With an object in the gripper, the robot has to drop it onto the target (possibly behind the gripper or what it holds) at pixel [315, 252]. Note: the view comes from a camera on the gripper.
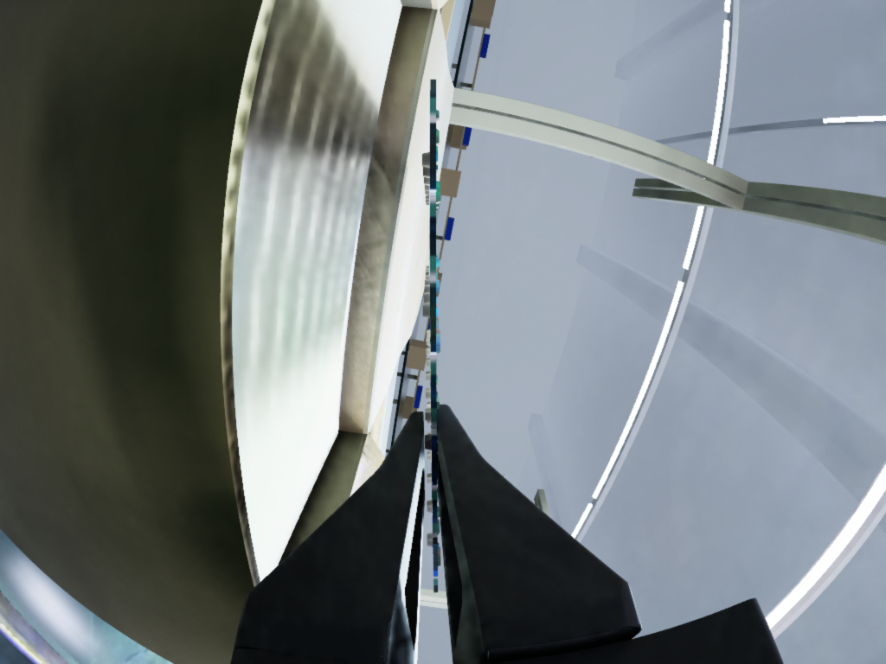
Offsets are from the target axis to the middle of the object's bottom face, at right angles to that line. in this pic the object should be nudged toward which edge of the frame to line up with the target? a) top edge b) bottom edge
a
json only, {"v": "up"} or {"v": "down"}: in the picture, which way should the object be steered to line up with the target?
{"v": "up"}
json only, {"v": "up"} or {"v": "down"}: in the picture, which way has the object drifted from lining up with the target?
{"v": "down"}
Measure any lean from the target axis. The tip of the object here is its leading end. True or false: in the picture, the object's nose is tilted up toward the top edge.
False
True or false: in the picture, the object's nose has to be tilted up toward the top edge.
True
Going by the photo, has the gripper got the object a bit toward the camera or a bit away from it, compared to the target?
A bit away from the camera, 7.8 mm.
